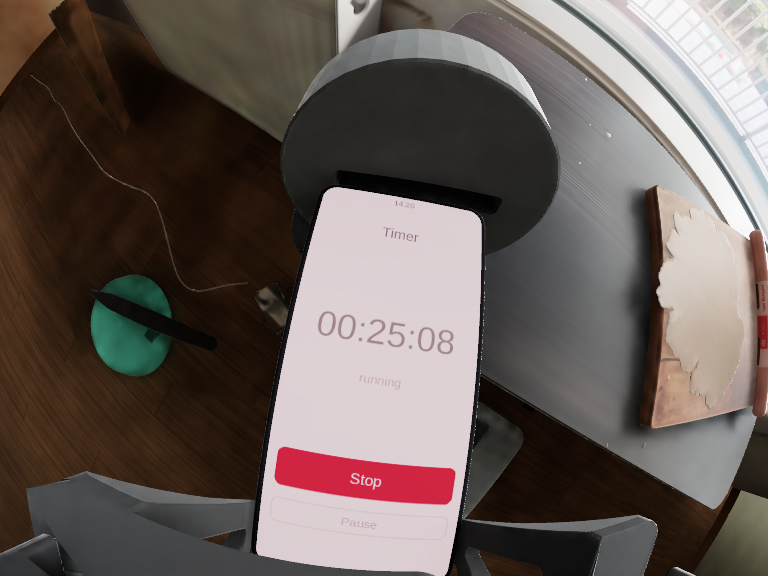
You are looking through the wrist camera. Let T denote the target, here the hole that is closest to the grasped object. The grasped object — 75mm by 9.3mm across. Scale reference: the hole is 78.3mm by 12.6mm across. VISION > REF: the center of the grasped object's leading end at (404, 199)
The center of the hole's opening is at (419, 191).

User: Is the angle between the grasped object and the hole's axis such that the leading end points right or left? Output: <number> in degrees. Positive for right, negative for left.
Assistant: 3
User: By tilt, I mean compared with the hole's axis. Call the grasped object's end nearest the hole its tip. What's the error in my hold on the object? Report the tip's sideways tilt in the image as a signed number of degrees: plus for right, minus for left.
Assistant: 3°
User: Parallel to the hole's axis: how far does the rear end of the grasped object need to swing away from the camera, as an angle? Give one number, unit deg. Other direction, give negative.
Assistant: -7
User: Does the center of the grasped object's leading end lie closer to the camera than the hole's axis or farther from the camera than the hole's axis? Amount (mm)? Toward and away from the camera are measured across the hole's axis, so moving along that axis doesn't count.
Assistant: 2 mm farther
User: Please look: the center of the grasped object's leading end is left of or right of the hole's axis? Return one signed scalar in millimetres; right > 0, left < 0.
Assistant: -7
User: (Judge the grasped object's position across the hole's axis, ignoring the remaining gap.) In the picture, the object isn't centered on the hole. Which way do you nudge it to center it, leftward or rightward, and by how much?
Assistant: Rightward, 7 mm
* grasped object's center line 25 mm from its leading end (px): (397, 247)
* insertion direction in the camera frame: [0.09, -0.88, 0.46]
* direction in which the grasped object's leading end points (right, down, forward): [0.14, -0.93, 0.35]
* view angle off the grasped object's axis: 54°
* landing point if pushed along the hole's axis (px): (404, 193)
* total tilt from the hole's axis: 7°
